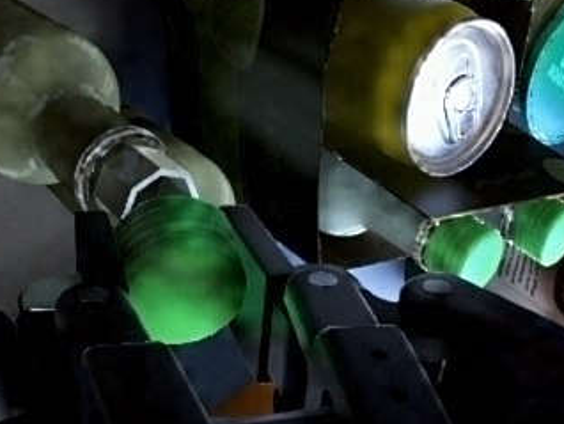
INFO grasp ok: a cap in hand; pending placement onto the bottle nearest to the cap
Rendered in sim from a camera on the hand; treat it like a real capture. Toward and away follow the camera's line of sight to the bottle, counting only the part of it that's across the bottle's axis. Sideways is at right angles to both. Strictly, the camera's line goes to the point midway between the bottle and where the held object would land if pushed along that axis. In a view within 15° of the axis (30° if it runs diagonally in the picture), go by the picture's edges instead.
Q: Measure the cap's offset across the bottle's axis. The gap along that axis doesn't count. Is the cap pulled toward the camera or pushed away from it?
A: pulled
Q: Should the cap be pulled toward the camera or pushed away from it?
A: pushed
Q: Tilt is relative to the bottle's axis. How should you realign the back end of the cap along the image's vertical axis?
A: Tilt it up
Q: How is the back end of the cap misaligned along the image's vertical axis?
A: Tilted down
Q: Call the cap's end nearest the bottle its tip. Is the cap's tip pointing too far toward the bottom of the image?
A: No
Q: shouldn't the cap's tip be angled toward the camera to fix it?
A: yes
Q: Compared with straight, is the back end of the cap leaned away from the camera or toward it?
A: Toward the camera
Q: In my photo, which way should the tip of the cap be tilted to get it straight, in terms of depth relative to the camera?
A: Toward the camera
